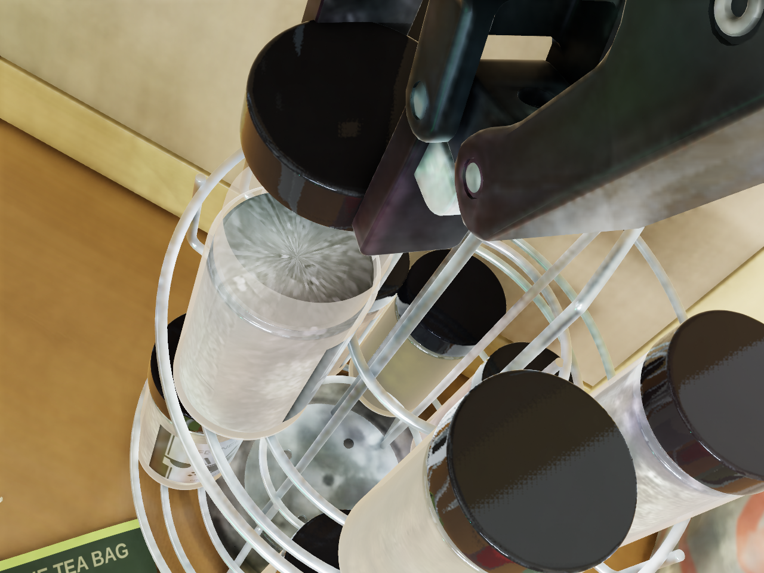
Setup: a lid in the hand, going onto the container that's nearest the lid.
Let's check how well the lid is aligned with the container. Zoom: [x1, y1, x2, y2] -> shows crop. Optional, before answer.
[90, 50, 530, 490]
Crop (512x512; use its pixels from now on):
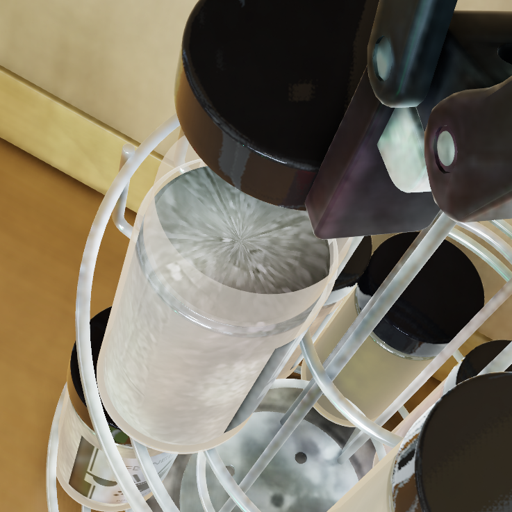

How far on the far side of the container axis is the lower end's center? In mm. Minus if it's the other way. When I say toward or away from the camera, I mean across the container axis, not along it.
5.7

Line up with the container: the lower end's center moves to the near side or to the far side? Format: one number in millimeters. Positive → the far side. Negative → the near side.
-5.7

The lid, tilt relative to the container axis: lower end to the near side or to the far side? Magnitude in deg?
Far side, 2°

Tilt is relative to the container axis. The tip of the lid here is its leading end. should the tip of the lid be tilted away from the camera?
no

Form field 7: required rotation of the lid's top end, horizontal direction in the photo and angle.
Right, 4°

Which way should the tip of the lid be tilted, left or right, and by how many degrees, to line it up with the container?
Left, 4 degrees

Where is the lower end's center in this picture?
[301, 105]

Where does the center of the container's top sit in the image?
[240, 239]

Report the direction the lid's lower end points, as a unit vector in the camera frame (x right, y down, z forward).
[-0.24, 0.47, 0.85]

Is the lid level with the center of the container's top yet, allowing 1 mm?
No

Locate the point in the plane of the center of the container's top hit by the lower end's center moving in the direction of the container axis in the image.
[249, 218]

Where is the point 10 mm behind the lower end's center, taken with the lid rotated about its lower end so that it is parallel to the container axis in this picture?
[317, 68]
